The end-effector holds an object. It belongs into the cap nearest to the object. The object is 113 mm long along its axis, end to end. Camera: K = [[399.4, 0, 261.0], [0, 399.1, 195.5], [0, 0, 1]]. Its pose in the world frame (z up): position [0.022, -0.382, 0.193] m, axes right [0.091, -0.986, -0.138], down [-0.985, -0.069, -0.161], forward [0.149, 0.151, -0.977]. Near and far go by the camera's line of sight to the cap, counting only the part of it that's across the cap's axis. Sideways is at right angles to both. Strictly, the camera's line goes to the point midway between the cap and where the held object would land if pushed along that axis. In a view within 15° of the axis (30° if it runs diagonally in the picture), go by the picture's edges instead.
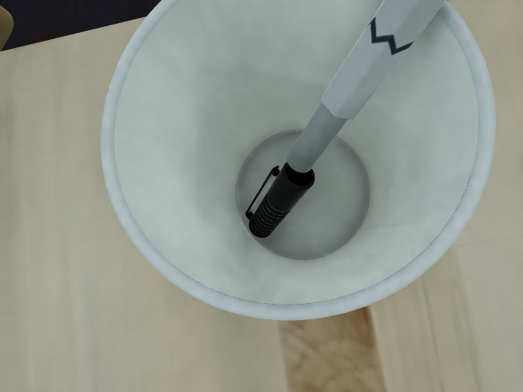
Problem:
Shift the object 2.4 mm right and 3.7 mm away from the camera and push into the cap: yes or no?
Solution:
No. Tilt the object's tail end 4 deg toward the camera, pivoting on its leading end. Then make that move, and slide it straight in.

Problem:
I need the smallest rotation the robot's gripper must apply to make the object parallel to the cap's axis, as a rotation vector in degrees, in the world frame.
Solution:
[-2, -4, -1]

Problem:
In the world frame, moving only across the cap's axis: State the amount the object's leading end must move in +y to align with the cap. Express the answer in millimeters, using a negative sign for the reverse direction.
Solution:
-3.4

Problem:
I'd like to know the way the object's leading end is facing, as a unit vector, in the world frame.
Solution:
[-0.42, 0.42, -0.80]

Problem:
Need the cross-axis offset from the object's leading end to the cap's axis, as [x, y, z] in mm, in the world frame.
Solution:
[1.7, -3.4, -2.3]
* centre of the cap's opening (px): x=299, y=173
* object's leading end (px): x=299, y=161
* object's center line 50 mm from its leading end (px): x=389, y=33
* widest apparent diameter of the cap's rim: 29 px
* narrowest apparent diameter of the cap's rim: 23 px
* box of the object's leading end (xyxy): [286, 150, 311, 172]
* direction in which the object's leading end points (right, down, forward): [-0.34, 0.52, 0.78]
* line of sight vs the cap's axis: 40 deg
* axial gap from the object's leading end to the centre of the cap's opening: 9.6 mm
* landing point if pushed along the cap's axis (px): x=288, y=176
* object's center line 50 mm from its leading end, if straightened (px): x=383, y=39
